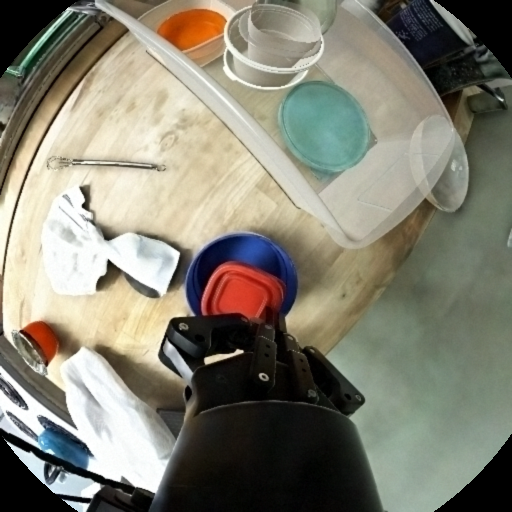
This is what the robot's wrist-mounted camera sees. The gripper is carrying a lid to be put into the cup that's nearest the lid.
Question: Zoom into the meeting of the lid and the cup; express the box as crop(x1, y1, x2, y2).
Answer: crop(160, 200, 390, 430)
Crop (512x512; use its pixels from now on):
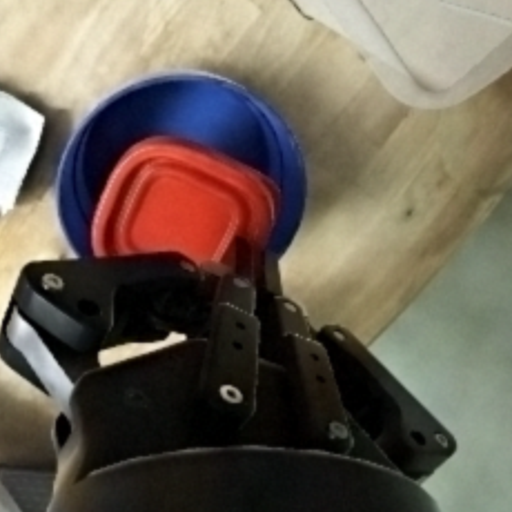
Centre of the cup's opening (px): x=183, y=202
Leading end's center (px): x=186, y=222
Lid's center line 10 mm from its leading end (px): x=183, y=231
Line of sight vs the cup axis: 24.5°
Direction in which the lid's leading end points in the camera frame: [0.06, -0.18, 0.98]
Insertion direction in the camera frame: [-0.14, -0.25, 0.96]
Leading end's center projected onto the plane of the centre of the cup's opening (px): x=184, y=214
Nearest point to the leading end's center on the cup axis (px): x=185, y=210
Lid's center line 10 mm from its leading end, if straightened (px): x=188, y=233

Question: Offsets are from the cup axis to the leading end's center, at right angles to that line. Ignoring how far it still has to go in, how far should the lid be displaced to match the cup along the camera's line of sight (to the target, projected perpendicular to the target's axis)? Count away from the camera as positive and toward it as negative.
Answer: -5 mm

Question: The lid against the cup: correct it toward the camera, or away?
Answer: toward the camera

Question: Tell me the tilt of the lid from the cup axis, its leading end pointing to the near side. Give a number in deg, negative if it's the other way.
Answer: -5.9

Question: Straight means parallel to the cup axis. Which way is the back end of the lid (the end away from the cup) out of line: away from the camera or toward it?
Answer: Toward it

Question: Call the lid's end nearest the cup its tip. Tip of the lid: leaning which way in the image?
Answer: Right

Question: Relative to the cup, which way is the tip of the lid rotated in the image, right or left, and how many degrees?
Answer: Right, 10.4 degrees
